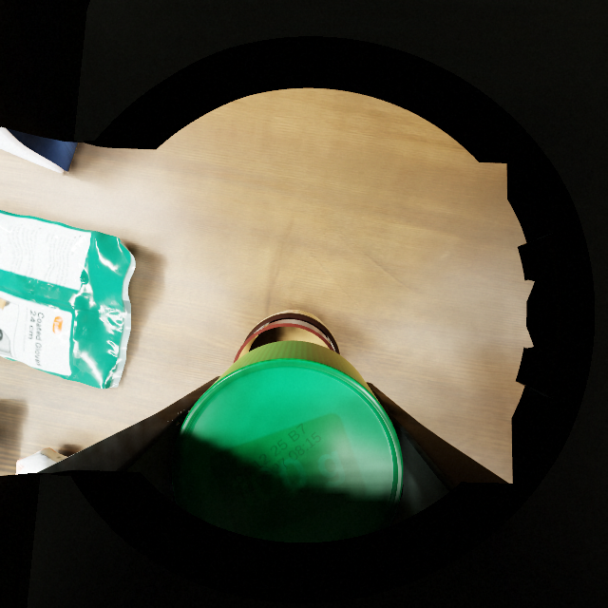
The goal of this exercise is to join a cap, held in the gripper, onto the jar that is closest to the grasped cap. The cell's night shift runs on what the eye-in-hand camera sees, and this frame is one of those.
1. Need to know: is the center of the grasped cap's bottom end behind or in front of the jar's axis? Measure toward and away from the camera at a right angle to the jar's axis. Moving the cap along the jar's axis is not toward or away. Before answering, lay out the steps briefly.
Leading end at x=292, y=423, jar at x=286, y=378
Gap along the axis ≈ 26.5 mm
Pushed straight on, it lands at x=295, y=393
Its miss has a component of 13.5 px away from the viewer
Scale that way ≈ 1.87 px/mm
Offset = 13.5 / 1.87 = 7.2 mm
Final answer: Behind

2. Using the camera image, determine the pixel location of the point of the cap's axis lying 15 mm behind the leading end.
x=289, y=451

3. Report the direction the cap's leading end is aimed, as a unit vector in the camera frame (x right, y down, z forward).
[0.00, -0.03, 1.00]
